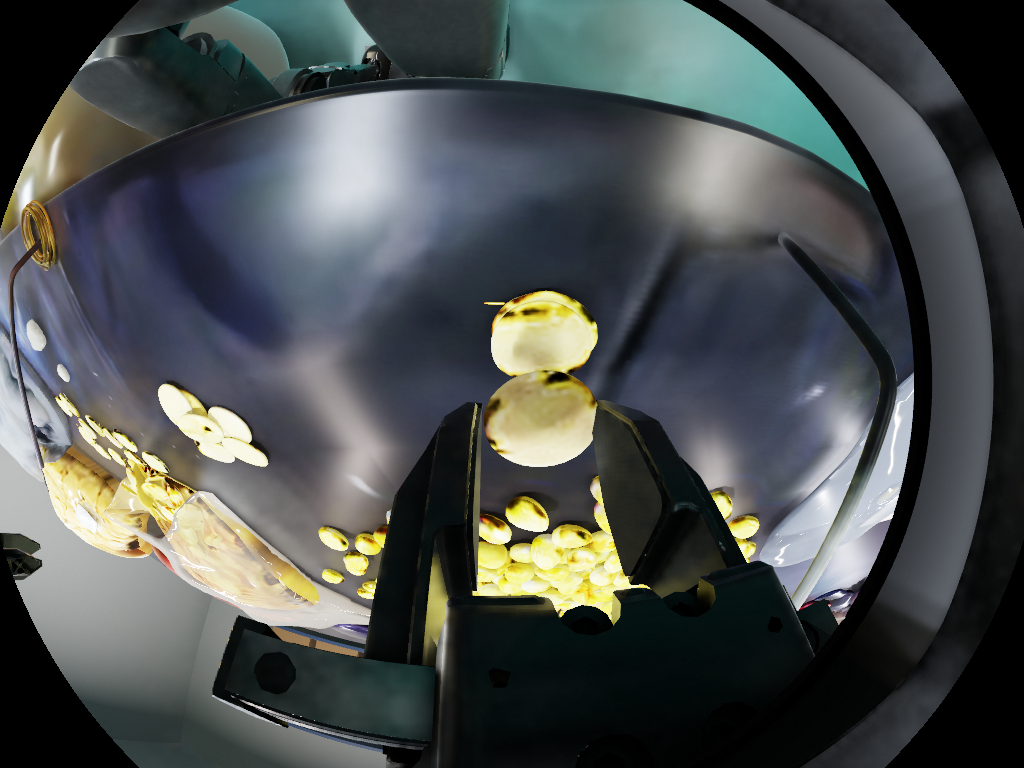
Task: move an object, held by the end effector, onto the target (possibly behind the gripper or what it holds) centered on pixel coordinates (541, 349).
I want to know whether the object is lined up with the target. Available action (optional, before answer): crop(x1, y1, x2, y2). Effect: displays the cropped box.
crop(440, 220, 680, 460)
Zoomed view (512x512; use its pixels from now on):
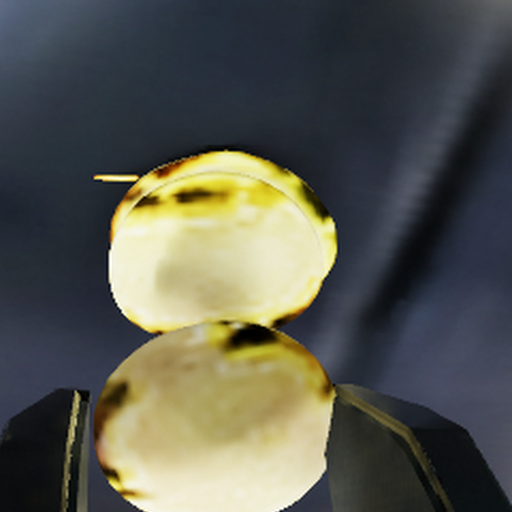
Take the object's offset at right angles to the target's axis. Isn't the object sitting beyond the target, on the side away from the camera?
Yes
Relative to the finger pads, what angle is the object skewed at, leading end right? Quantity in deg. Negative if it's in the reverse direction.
+5
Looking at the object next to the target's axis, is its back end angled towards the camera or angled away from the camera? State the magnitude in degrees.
17° towards
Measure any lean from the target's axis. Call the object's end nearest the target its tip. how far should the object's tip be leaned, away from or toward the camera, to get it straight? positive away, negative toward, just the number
-17°
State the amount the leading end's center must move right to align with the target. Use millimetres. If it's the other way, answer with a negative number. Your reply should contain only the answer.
0
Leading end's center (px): [218, 424]
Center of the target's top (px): [216, 276]
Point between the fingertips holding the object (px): [213, 399]
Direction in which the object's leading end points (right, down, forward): [0.06, -0.44, 0.90]
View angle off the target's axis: 38°
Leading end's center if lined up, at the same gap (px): [220, 394]
